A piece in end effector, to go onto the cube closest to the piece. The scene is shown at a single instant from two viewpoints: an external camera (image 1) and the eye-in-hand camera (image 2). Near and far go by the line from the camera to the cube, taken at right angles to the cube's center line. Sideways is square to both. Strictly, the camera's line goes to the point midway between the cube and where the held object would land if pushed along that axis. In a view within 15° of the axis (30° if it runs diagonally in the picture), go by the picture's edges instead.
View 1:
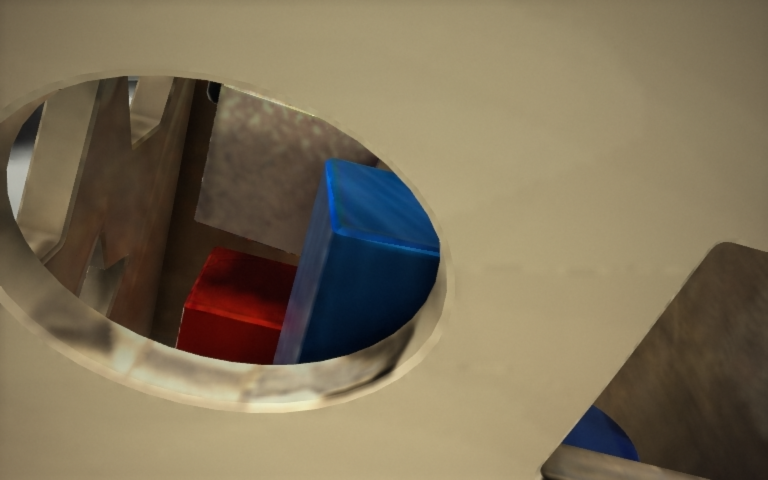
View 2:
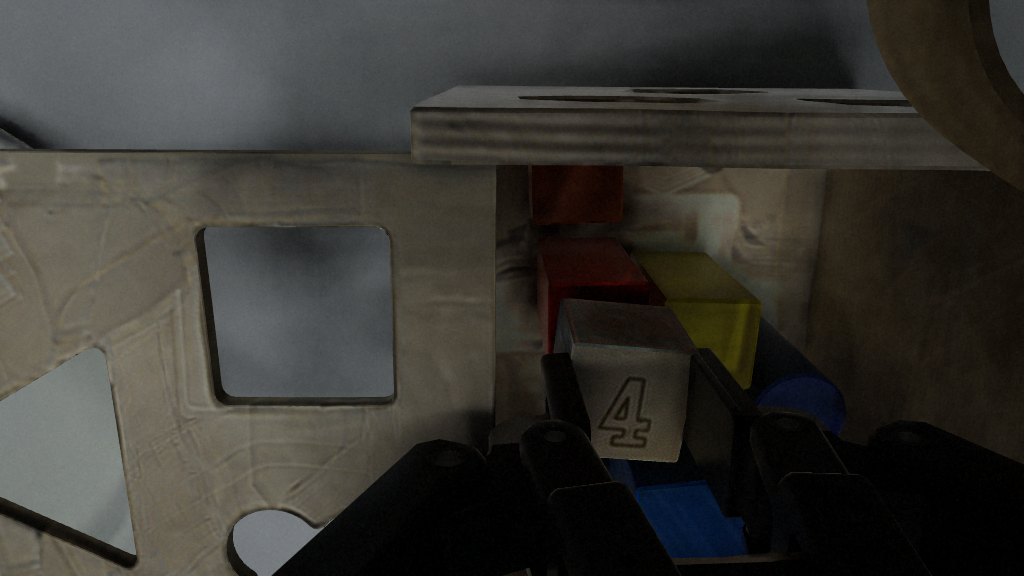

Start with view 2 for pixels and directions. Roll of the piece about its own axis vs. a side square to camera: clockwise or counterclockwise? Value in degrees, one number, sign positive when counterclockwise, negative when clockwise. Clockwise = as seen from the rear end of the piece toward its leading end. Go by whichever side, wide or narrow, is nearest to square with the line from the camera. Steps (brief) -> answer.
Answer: Across its leading end, its midline runs from (553, 348) to (661, 356)
Square to the camera, that would run from (556, 371) to (660, 333)
So it's rolled about 27° clockwise
Answer: -27
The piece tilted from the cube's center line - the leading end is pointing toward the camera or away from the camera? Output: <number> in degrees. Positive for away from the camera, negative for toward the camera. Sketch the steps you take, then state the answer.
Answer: If it were straight, the piece would be seen about 24° from end-on
It's seen about 28° from end-on
Its rear end leans 28 - 24 = 4° away from the camera, so its leading end points toward the camera
Answer: -4
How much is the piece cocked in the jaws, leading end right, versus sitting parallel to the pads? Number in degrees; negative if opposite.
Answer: -1
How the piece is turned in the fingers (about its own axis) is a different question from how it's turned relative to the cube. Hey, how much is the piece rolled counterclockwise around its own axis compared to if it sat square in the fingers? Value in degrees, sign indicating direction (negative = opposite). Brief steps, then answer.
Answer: Across its leading end, its midline runs from (553, 348) to (661, 356)
Square in the fingers, that would run from (552, 354) to (662, 350)
So it's rolled about 8° clockwise
Answer: -8
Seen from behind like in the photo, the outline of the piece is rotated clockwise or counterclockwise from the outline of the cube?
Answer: clockwise
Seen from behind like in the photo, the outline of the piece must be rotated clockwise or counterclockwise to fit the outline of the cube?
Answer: counterclockwise
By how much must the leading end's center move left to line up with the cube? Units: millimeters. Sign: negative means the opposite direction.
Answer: 0.3
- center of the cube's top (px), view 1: (266, 287)
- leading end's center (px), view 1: (285, 217)
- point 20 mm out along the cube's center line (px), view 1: (288, 202)
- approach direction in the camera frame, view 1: [-0.28, 0.89, 0.37]
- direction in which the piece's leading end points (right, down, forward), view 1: [-0.30, 0.85, 0.43]
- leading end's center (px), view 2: (607, 352)
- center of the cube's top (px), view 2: (598, 330)
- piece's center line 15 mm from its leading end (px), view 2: (618, 379)
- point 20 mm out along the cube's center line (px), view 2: (608, 357)
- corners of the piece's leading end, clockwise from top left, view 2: (560, 296), (671, 306), (652, 404), (546, 397)
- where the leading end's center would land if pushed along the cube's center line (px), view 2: (599, 330)
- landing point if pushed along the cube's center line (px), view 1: (268, 287)
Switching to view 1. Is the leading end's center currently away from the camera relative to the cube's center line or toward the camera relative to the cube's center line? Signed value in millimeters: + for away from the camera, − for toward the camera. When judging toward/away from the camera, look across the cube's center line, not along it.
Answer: 0.1
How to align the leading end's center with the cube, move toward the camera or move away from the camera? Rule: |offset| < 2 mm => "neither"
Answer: neither
